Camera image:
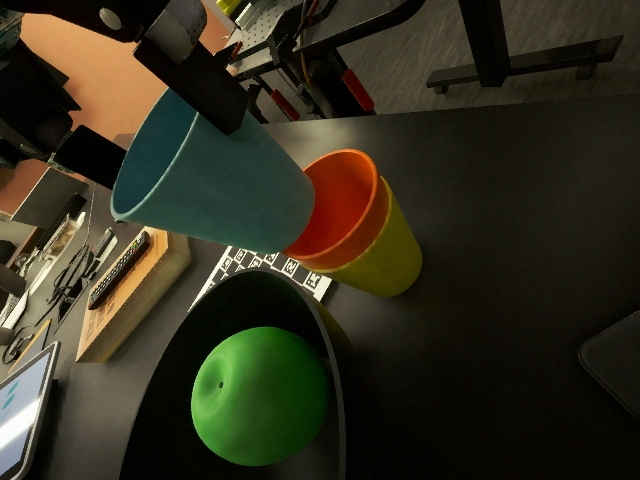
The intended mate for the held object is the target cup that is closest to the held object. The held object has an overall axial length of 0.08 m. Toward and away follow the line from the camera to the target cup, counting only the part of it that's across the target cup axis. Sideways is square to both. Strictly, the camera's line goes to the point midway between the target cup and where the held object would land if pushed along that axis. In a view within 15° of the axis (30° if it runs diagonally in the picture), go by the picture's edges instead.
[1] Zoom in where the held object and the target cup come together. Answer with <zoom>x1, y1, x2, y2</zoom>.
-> <zoom>60, 20, 440, 400</zoom>
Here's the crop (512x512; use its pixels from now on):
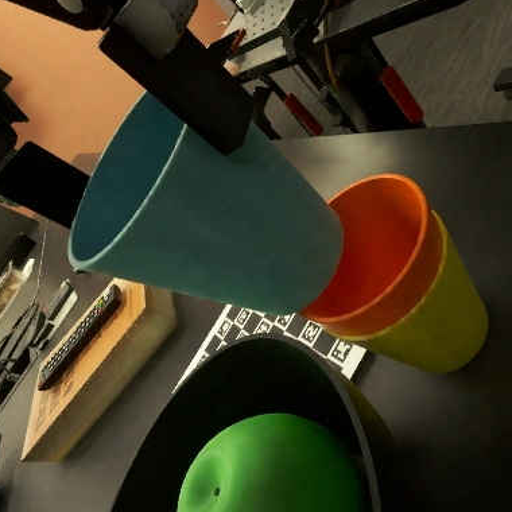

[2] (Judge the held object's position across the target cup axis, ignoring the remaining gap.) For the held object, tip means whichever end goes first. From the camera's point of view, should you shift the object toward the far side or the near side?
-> The near side

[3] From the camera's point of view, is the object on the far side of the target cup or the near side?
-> The far side

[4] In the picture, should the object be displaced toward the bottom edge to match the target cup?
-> No

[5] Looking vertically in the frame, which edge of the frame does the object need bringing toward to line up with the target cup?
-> The top edge

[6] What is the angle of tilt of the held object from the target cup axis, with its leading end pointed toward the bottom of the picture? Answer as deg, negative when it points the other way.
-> -4.6

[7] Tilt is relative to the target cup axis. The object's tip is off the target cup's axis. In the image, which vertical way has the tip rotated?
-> Up

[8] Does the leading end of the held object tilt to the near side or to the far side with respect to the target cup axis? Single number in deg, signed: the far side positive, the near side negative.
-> 4.5

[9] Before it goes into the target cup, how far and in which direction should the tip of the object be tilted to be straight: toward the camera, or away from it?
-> 4.5° toward the camera

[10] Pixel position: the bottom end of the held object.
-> (298, 259)

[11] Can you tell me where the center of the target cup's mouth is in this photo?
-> (349, 243)

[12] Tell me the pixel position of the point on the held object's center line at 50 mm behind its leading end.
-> (207, 206)

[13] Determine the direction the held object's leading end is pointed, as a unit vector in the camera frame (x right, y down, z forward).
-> [0.60, 0.34, 0.72]

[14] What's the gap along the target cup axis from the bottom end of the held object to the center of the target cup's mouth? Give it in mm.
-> 5 mm

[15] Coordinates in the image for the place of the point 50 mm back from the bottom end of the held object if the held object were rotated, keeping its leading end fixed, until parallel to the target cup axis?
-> (210, 195)

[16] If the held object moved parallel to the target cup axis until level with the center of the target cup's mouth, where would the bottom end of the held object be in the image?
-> (305, 265)
